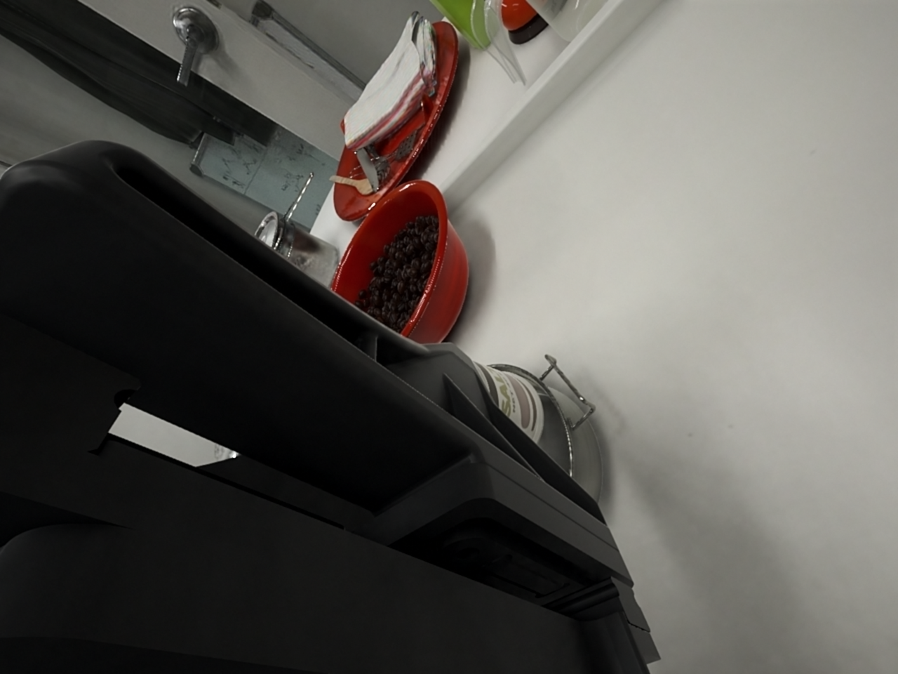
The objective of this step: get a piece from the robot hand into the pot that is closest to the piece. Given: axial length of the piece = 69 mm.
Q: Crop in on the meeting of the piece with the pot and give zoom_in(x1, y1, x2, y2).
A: zoom_in(280, 120, 810, 650)
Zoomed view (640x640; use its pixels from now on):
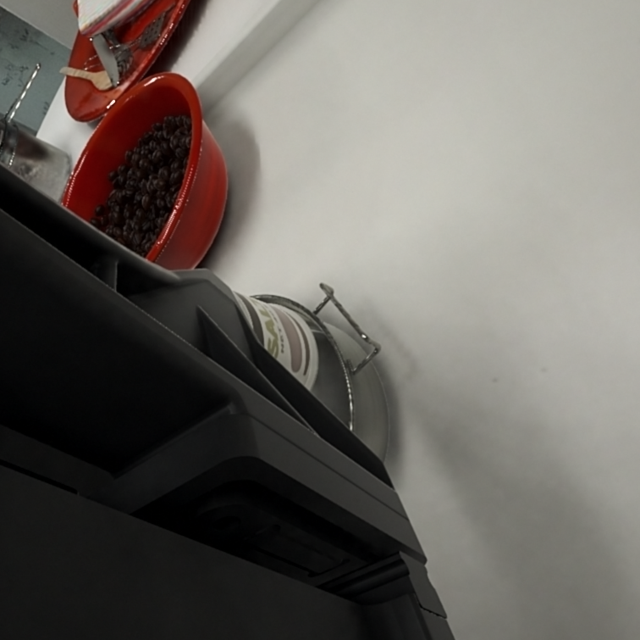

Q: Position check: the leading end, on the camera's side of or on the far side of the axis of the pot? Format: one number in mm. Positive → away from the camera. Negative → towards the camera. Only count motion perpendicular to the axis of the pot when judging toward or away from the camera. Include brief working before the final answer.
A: Leading end at (264, 360), pot at (246, 410)
Gap along the axis ≈ 7.5 mm
Pushed straight in, it lands at (276, 363)
Its miss has a component of 22.7 px towards the camera
Scale that way ≈ 1.85 px/mm
Offset = 22.7 / 1.85 = 12.3 mm
Answer: -12.3

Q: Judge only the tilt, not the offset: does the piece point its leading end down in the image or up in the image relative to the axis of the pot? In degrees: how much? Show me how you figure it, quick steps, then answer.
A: Leading end at (264, 360)
10 mm back along its center line: (252, 357)
If it were straight, that would be at (246, 356)
The difference has a component of 0.0 px up in the image
At about 2.67 px/mm, that's 0.0 / 2.67 = 0.0 mm
Its rear end leans asin(0.0 / 10) = 0° that way
Answer: 0°

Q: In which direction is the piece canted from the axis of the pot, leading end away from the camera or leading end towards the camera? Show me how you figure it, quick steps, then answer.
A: Leading end at (264, 360)
10 mm back along its center line: (252, 357)
If it were straight, that would be at (246, 356)
The difference has a component of 4.8 px towards the camera
At about 1.92 px/mm, that's 4.8 / 1.92 = 2.5 mm
Its rear end leans asin(2.5 / 10) = 14° that way, so its leading end points away from the camera
Answer: Away

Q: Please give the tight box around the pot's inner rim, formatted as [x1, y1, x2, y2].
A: [172, 298, 348, 543]

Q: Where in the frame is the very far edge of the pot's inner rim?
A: (175, 392)

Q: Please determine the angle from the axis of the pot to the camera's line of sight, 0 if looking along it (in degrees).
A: 43°

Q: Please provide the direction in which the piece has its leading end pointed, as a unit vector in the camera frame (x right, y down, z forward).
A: [0.55, 0.29, 0.79]
